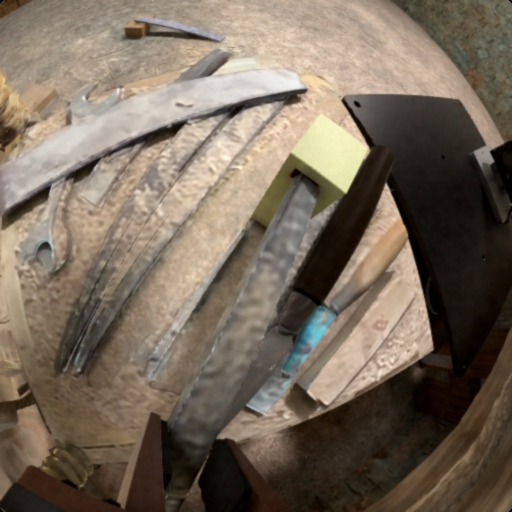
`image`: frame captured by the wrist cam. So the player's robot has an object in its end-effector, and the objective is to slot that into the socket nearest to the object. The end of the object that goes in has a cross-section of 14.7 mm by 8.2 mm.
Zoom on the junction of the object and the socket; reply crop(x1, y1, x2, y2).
crop(250, 160, 360, 270)
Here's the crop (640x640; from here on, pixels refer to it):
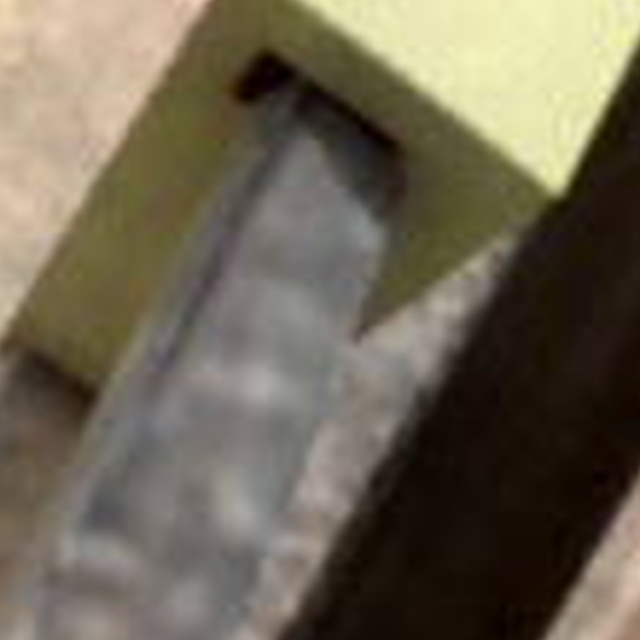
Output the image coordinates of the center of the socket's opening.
(319, 122)
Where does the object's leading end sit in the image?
(332, 135)
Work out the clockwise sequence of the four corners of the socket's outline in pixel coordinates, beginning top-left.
(265, 47), (412, 153), (369, 194), (230, 94)
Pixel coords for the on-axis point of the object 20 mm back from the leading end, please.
(256, 311)
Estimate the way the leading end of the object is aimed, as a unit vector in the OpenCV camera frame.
[0.41, -0.86, 0.31]
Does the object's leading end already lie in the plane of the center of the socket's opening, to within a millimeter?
yes
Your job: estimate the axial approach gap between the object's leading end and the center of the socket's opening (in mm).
0.6 mm
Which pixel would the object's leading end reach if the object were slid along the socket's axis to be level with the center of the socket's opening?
(335, 130)
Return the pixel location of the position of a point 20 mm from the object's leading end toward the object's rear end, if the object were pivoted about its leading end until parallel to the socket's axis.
(226, 301)
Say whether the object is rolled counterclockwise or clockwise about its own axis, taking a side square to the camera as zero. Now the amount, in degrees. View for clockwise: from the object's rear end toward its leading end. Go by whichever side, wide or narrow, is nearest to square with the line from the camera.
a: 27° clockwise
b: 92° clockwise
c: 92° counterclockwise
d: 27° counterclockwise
a
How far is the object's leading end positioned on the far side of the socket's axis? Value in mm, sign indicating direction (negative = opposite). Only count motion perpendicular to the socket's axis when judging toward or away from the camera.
-0.3
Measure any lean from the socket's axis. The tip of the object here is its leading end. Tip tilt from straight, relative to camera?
3° away from the camera.
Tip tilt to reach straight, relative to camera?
3° toward the camera.
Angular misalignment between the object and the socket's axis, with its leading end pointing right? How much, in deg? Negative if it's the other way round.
-7
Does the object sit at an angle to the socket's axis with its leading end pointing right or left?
left
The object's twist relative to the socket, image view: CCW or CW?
CW
